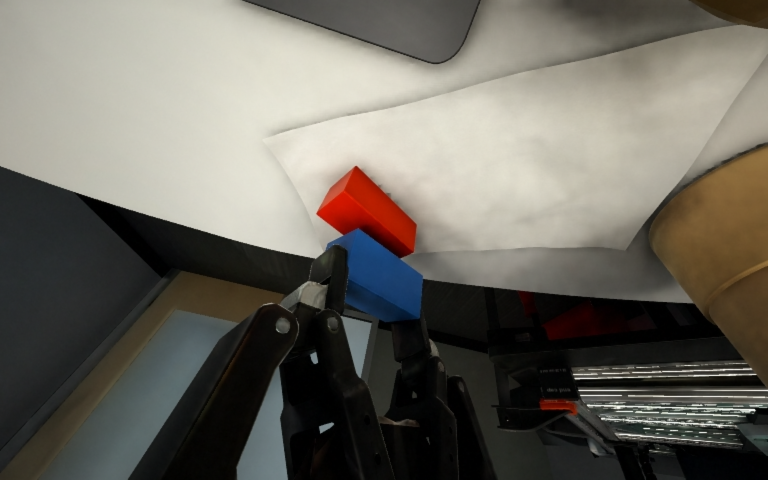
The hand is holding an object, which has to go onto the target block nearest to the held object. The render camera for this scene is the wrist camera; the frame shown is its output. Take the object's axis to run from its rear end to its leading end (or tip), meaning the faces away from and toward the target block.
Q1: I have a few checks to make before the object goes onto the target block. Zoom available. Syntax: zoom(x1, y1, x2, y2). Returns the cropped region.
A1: zoom(300, 120, 520, 340)
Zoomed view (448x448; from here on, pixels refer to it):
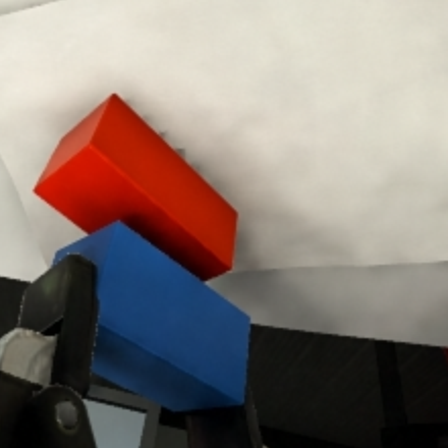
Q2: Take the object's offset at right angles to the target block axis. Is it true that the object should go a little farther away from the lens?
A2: No
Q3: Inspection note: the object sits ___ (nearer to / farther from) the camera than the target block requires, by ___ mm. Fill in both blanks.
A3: Farther from, 11.2 mm
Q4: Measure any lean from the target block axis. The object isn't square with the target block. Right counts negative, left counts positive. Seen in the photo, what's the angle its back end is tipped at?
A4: -2°
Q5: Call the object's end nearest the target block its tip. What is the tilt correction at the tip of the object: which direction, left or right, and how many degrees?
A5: Right, 2°
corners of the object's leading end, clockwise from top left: [55, 249], [118, 218], [251, 316], [186, 332]
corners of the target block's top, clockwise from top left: [29, 192], [89, 143], [234, 271], [169, 299]
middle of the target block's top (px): [135, 233]
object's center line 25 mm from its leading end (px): [142, 361]
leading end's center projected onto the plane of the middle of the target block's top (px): [163, 264]
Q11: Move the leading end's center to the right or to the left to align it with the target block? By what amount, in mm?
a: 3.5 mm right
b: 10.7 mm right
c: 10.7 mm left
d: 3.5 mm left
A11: c
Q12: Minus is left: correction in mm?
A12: -10.7 mm
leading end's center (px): [158, 284]
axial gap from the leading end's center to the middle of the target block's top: 8.1 mm
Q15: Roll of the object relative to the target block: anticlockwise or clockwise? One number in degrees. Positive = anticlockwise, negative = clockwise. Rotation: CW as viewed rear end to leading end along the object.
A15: -2
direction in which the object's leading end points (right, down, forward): [0.16, -0.81, 0.57]
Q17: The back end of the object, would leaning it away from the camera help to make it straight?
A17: No
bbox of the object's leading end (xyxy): [55, 218, 251, 332]
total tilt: 7°
